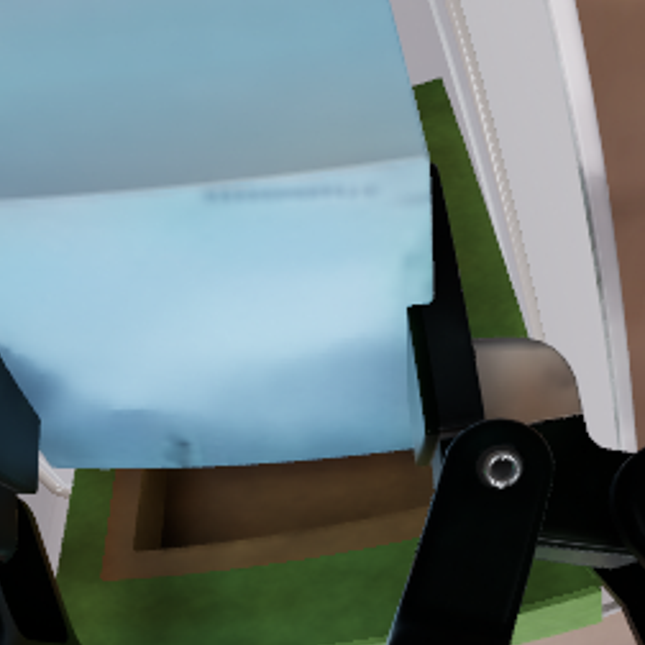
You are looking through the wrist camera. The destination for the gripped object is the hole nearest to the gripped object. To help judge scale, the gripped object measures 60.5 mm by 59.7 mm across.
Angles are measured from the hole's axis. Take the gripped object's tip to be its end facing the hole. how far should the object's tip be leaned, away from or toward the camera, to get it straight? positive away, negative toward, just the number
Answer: -7°

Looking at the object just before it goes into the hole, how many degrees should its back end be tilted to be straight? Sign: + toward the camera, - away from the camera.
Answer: -7°

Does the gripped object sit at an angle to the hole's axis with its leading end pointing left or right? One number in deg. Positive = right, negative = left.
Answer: -8

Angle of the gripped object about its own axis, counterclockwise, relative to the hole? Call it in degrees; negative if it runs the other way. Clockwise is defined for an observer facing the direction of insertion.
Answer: -1

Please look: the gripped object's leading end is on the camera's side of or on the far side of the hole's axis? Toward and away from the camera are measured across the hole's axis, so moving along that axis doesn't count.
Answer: camera's side

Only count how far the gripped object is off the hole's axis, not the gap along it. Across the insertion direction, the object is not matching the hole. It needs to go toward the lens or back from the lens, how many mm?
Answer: Back from the lens, 4.2 mm.

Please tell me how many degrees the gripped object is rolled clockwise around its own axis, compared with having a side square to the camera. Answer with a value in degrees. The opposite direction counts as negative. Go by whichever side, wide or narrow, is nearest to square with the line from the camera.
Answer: 12
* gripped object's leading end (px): (240, 318)
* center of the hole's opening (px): (286, 403)
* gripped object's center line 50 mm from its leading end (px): (184, 97)
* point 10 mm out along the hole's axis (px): (271, 375)
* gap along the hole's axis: 32.5 mm
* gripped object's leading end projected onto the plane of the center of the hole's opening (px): (293, 417)
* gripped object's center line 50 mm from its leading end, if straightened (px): (128, 95)
